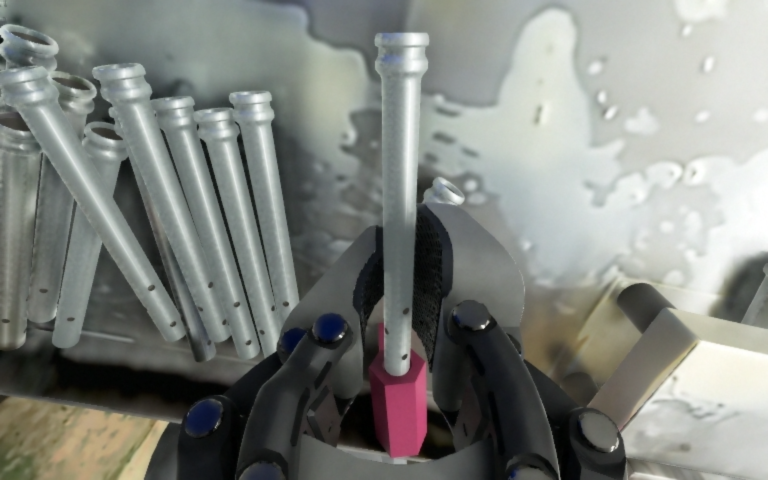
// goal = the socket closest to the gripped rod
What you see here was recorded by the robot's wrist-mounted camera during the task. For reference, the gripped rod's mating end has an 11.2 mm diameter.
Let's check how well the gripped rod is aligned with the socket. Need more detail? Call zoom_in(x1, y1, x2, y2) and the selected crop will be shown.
zoom_in(350, 280, 460, 390)
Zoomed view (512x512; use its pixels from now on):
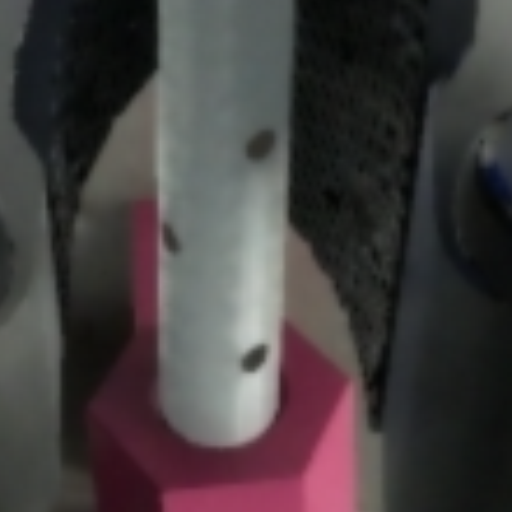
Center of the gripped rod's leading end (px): [218, 402]
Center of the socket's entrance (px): [219, 392]
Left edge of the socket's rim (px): [151, 396]
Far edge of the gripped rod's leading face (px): [216, 357]
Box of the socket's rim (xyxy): [151, 342, 287, 446]
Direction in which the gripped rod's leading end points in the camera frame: [0.01, 0.87, 0.49]
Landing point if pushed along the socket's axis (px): [219, 408]
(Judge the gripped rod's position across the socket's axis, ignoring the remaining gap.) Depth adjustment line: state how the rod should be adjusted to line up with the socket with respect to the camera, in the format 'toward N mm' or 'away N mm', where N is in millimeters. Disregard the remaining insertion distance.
away 2 mm
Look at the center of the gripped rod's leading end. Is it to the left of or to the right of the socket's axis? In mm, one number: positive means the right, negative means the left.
0
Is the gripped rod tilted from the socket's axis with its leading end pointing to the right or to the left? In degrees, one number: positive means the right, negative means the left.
-3
